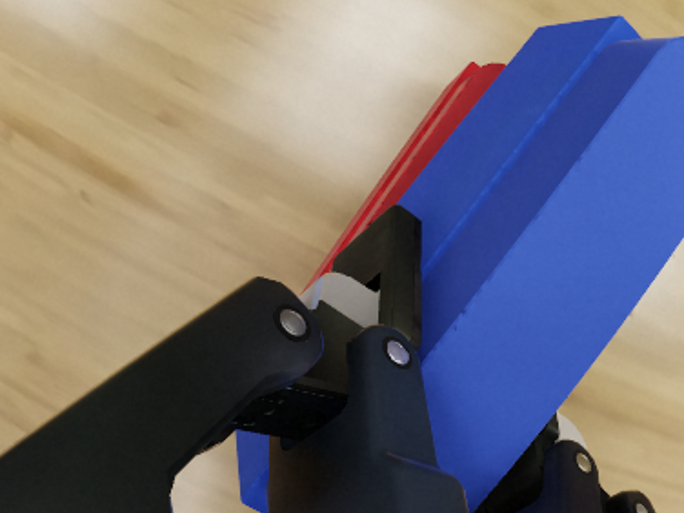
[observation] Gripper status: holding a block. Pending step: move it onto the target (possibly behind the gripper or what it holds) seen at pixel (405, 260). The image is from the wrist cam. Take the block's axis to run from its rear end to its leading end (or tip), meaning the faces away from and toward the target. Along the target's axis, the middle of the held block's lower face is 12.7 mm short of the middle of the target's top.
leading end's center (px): (430, 256)
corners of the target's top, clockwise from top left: (489, 49), (568, 109), (325, 471), (235, 416)
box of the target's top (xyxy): [235, 49, 568, 471]
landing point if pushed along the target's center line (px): (422, 254)
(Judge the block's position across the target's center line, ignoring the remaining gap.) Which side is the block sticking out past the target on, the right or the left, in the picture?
right
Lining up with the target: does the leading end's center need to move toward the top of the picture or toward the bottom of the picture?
down
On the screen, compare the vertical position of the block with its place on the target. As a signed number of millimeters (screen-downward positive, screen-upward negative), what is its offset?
-1.7 mm
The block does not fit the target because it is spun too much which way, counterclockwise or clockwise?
clockwise
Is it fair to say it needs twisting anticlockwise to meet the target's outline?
Yes
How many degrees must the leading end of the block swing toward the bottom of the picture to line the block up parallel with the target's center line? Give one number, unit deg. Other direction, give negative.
11
